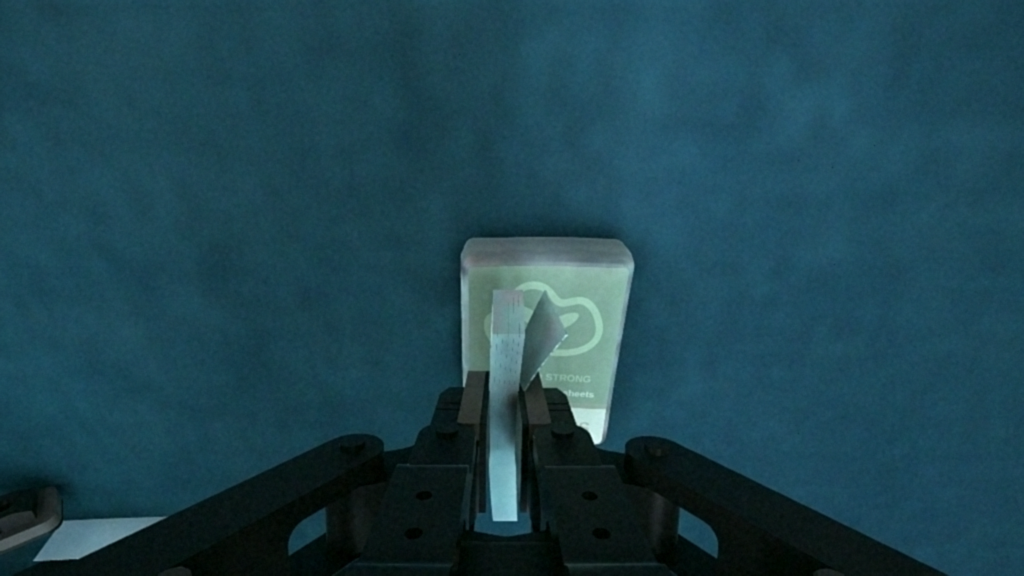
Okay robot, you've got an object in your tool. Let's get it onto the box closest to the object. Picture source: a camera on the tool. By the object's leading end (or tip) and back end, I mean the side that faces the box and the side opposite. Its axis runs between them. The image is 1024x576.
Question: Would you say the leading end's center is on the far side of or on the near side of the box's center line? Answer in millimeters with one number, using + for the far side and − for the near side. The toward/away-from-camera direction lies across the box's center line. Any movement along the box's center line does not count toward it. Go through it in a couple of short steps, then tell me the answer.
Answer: Leading end at (510, 391), box at (542, 363)
Gap along the axis ≈ 20.0 mm
Pushed straight on, it lands at (509, 352)
Its miss has a component of 13.3 px to the near side
Scale that way ≈ 2.41 px/mm
Offset = 13.3 / 2.41 = 5.5 mm
Answer: -5.5
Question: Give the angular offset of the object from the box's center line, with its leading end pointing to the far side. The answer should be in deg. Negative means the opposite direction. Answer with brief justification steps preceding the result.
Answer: If it were straight, the object would be seen about 40° from end-on
It's seen about 45° from end-on
Its back end leans 45 - 40 = 5° to the far side, so its leading end points to the near side
Answer: -5
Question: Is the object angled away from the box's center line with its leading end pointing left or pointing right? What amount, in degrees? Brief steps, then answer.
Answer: Leading end at (510, 391)
10 mm back along its center line: (510, 416)
If it were straight, that would be at (510, 413)
The difference has a component of 0.2 px left
At about 3.48 px/mm, that's 0.2 / 3.48 = 0.1 mm
Its back end leans asin(0.1 / 10) = 1° that way, so its leading end points right
Answer: right, 1 degree
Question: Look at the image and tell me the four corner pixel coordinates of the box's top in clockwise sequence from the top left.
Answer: (466, 264), (630, 267), (604, 443), (469, 443)
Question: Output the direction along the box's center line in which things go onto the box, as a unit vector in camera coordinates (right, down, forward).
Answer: [-0.02, -0.49, 0.87]
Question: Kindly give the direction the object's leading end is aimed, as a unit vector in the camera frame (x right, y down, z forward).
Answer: [-0.02, -0.56, 0.83]
